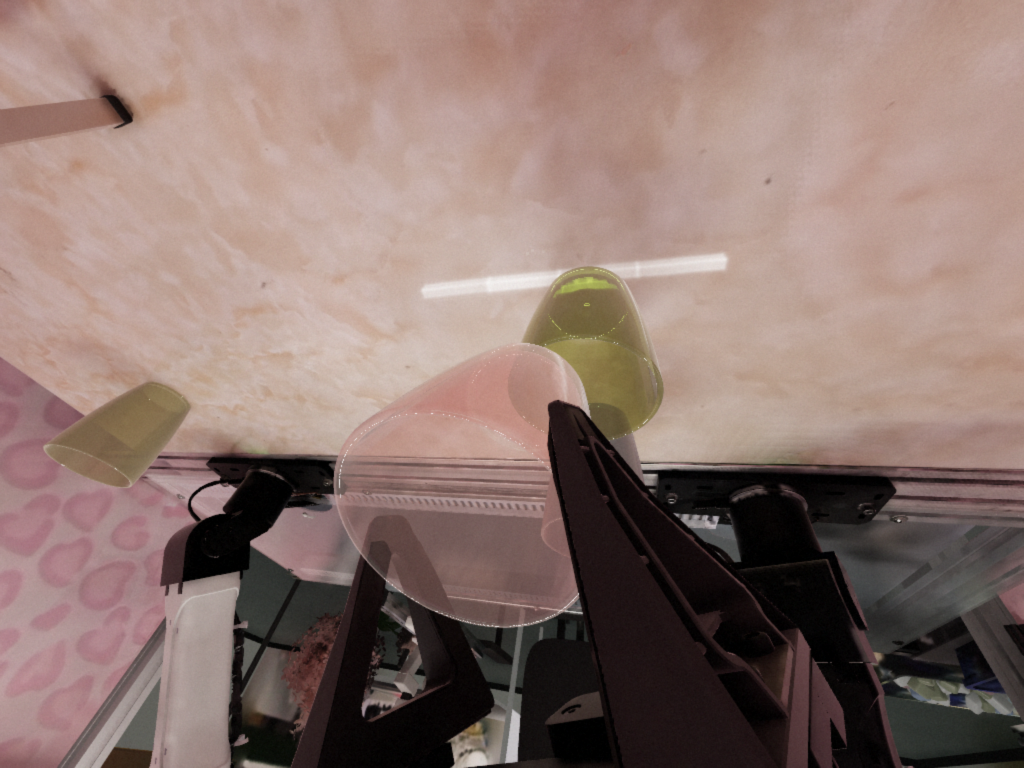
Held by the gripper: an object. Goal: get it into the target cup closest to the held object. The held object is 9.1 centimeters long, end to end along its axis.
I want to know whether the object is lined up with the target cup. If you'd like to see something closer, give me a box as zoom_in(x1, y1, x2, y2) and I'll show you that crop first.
zoom_in(240, 180, 770, 710)
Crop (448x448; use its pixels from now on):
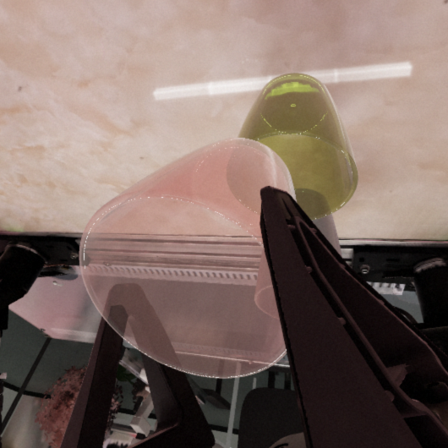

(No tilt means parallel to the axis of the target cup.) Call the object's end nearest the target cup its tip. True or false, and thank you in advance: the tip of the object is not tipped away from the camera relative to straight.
False

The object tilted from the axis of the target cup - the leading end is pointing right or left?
Right

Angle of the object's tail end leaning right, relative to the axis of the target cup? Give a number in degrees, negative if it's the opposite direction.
-7

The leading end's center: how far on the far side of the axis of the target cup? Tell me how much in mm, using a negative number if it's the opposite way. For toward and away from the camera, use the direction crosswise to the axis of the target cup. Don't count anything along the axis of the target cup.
-10

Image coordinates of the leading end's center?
(241, 185)

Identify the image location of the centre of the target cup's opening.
(289, 183)

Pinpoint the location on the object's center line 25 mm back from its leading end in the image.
(230, 206)

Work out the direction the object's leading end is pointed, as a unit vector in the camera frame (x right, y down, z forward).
[0.27, -0.40, 0.88]

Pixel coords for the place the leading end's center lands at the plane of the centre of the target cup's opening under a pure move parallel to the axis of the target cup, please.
(244, 167)

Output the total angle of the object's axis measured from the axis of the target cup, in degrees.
21
